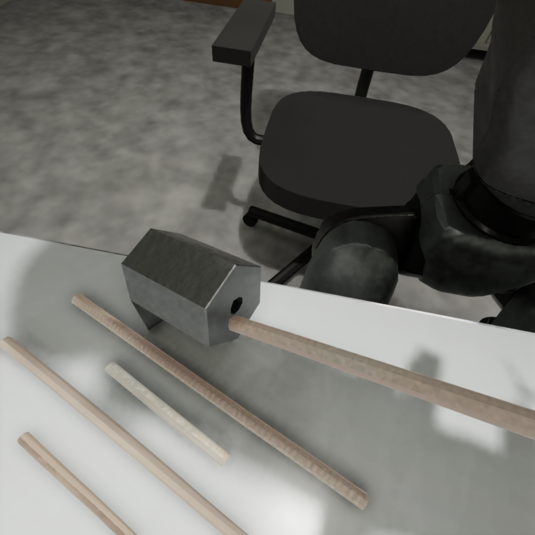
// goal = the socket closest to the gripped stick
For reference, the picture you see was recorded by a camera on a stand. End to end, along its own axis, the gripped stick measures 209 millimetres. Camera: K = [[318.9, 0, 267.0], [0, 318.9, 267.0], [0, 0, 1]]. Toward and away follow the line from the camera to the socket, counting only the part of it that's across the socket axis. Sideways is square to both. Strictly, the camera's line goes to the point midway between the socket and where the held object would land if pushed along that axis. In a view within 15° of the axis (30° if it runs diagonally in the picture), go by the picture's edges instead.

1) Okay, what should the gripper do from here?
Tilt the gripped stick's back end 7.6° down in the image and 11.5° farther from the camera, pivoting on its leading end. Shift the gripped stick 7.6 mm up in the image and 1.5 mm farther from the camera. Then push it straight in.

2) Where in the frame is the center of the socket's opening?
(236, 305)

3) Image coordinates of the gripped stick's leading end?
(233, 322)

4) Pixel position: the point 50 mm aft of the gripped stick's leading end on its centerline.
(338, 358)

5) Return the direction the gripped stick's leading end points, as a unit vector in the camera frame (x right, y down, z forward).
[-0.80, -0.14, 0.59]

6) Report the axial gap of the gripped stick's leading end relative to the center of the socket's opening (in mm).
3.4 mm

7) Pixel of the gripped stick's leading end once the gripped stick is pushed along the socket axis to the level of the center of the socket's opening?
(227, 319)
